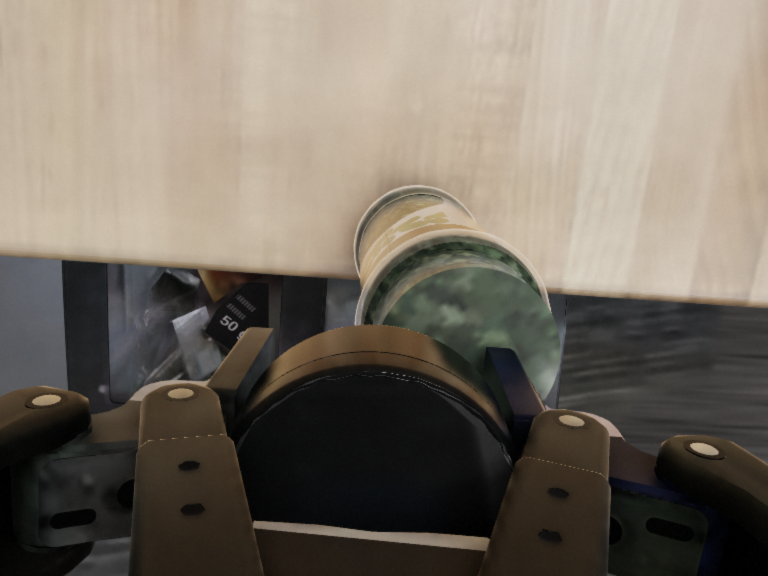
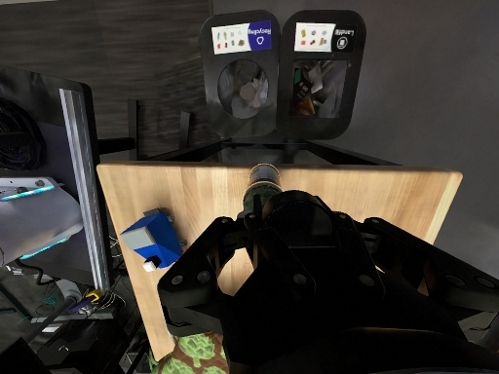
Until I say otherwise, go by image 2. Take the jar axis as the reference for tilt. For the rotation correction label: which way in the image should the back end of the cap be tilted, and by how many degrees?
Left, 3°
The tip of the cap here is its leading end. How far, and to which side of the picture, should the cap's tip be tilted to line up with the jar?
3° to the right
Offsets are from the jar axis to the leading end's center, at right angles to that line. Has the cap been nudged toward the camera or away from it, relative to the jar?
Toward it
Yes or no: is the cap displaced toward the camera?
Yes
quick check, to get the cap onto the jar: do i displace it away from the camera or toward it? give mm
away from the camera, 6 mm
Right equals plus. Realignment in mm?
-23 mm
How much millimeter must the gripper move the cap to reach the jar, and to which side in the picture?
23 mm to the left
